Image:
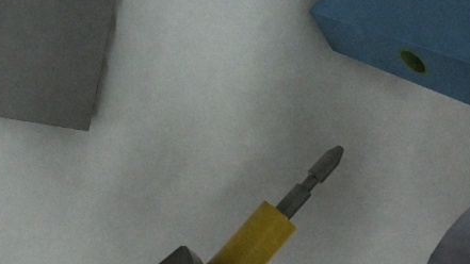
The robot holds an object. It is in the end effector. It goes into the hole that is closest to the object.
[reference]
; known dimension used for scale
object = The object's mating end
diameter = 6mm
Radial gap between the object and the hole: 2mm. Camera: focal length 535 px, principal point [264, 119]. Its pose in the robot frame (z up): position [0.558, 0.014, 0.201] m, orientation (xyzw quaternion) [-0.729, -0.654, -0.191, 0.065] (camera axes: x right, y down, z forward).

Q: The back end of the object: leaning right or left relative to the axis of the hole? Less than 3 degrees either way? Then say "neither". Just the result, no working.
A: neither
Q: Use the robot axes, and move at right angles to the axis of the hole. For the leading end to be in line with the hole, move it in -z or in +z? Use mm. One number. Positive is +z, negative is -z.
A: 1
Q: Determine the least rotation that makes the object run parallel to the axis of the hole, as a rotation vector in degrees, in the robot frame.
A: [2, 2, 0]
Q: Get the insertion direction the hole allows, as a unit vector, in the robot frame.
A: [-0.61, 0.79, 0.00]
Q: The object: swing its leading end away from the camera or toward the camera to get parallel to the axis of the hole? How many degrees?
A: Toward, 3 degrees
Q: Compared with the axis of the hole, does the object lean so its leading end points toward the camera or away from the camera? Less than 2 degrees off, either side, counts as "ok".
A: Away
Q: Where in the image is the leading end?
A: [341, 147]
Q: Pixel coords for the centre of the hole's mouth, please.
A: [412, 61]
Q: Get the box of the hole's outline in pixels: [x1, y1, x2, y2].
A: [400, 50, 425, 72]
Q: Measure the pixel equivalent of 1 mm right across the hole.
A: 3.0
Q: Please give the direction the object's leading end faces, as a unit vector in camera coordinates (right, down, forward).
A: [0.67, -0.71, 0.21]
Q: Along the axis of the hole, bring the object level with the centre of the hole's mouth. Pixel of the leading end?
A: [415, 67]
